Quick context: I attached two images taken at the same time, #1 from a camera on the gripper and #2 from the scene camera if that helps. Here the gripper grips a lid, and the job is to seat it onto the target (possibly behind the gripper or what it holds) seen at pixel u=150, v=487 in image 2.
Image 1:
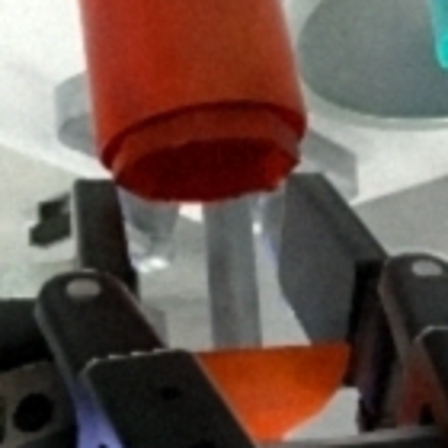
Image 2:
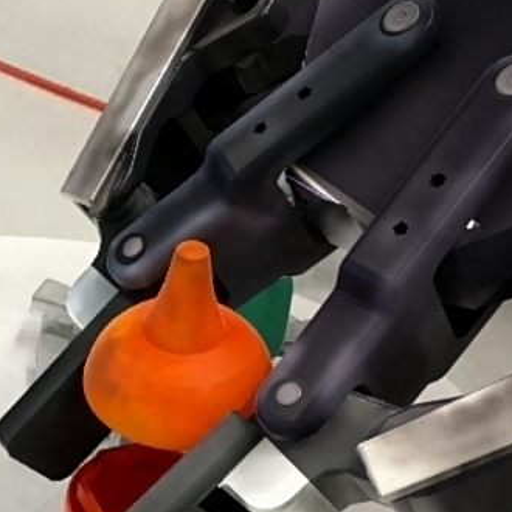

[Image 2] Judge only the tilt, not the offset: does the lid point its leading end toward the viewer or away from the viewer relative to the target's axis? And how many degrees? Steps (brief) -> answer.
If it were straight, the lid would be seen about 54° from end-on
It's seen about 49° from end-on
Its rear end leans 54 - 49 = 5° toward the viewer, so its leading end points away from the viewer
Answer: Away, 5°
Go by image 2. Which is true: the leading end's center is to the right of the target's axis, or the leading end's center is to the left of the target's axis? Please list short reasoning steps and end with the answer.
Leading end at (179, 383), target at (150, 487)
Gap along the axis ≈ 28.4 mm
Pushed straight on, it lands at (154, 493)
Its miss has a component of 5.0 px to the right
Scale that way ≈ 4.87 px/mm
Offset = 5.0 / 4.87 = 1.0 mm
Answer: Right
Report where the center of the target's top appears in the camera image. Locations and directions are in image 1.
(206, 173)
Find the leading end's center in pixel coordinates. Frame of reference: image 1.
(231, 351)
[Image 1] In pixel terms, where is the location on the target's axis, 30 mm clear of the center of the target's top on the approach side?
(220, 362)
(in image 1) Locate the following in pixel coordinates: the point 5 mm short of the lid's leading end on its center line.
(231, 384)
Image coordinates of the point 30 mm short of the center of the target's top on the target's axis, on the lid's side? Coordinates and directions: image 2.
(176, 370)
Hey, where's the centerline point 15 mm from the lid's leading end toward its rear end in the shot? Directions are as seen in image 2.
(183, 317)
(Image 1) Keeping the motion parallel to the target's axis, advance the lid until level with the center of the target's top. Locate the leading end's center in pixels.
(217, 173)
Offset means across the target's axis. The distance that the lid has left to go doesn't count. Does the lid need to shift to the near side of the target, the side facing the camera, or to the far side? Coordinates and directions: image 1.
near
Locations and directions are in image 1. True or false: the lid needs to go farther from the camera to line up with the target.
False
